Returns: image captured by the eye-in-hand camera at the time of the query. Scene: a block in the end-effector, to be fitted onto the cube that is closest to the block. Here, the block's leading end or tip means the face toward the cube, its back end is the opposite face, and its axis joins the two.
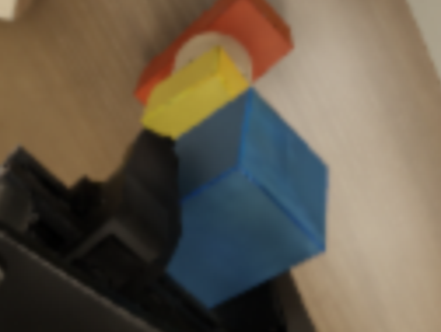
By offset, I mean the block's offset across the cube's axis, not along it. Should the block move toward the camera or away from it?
away
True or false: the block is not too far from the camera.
True
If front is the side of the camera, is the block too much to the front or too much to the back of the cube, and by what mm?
Too much to the front, 2.6 mm.
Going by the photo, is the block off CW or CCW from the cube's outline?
It's off 6° CCW.
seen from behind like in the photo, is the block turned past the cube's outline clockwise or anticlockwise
anticlockwise
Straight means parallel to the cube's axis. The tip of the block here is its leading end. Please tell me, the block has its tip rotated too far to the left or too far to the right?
Too far to the right.
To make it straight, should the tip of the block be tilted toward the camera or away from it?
The tip should be tilted 12° away from the camera.
